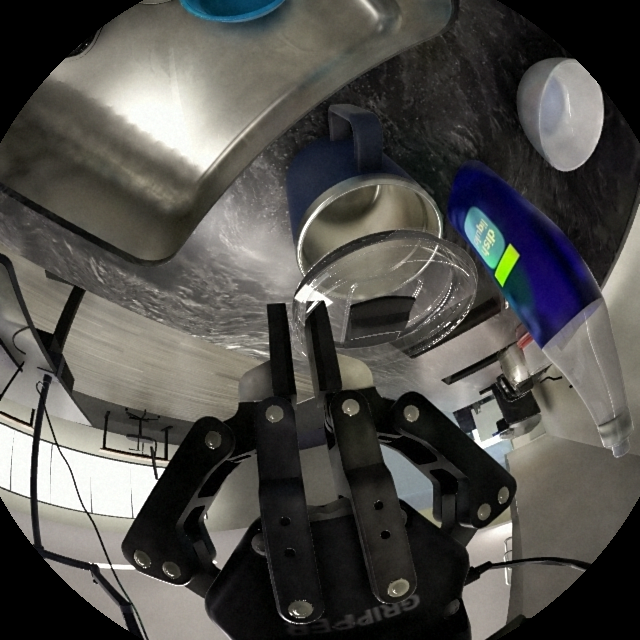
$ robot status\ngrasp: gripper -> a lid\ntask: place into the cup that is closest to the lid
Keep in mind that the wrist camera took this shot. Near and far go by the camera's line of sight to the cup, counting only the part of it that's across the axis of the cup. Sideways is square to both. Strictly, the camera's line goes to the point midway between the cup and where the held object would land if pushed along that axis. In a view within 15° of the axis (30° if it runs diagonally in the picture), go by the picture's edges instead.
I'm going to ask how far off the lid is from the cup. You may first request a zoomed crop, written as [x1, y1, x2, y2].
[210, 120, 510, 420]
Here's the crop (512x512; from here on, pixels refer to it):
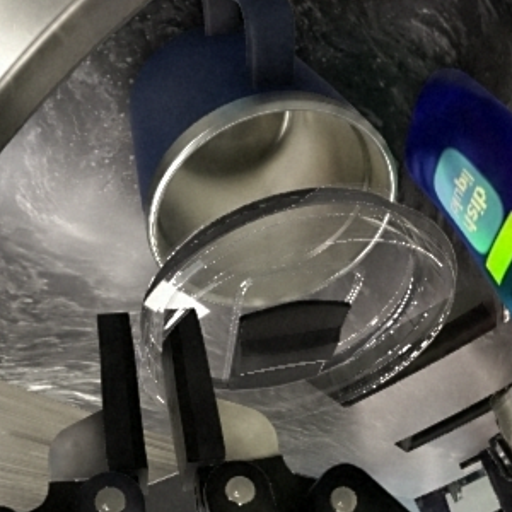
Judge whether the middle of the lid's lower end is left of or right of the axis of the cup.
Left
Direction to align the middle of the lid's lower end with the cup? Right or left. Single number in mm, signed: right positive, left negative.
7.6
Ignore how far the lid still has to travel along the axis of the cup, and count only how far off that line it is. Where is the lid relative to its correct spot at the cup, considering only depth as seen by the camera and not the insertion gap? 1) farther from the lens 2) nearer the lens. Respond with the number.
2
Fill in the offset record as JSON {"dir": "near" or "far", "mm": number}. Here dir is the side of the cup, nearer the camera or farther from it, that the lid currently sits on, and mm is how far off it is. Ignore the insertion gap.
{"dir": "near", "mm": 5.2}
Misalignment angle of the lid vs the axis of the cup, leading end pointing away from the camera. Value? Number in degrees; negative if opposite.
-1.3
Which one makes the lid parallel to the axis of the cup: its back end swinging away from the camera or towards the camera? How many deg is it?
1.3° towards
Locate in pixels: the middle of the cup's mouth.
(280,223)
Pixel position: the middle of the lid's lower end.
(286,299)
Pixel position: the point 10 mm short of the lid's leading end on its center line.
(297,328)
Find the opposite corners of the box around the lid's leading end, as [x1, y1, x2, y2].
[142, 180, 414, 373]
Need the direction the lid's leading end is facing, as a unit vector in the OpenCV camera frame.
[-0.17, -0.82, 0.55]
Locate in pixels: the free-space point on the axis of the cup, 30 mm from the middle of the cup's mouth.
(311,289)
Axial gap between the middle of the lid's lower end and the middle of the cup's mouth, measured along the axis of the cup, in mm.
33.7 mm
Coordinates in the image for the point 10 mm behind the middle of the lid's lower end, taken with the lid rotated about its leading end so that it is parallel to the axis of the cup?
(297,328)
